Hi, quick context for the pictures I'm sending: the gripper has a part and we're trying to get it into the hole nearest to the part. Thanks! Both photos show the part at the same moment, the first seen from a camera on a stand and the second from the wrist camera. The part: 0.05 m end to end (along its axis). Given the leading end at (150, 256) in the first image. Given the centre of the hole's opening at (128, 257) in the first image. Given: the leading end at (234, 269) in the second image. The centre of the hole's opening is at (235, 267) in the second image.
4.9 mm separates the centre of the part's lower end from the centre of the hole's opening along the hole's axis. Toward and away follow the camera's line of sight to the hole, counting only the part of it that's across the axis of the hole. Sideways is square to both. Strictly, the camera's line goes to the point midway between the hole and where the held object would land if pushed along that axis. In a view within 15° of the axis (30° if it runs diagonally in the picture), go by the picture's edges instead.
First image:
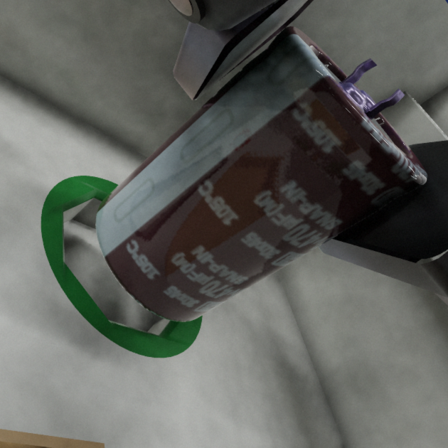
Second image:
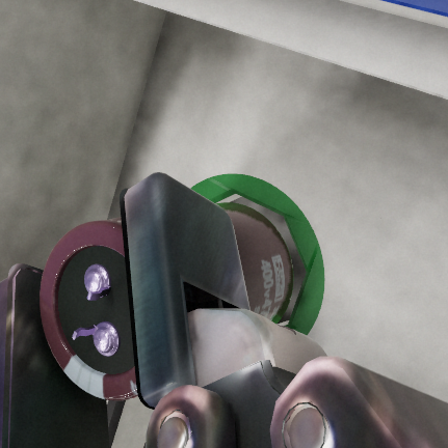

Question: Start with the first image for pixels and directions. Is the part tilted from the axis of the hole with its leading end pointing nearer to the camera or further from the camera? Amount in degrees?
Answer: 1 degree nearer
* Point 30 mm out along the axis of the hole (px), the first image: (237, 172)
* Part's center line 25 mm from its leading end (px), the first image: (246, 183)
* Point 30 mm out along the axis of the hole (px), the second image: (160, 292)
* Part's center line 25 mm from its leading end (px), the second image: (170, 288)
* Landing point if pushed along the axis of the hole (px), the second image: (245, 265)
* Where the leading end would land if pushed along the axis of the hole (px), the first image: (135, 267)
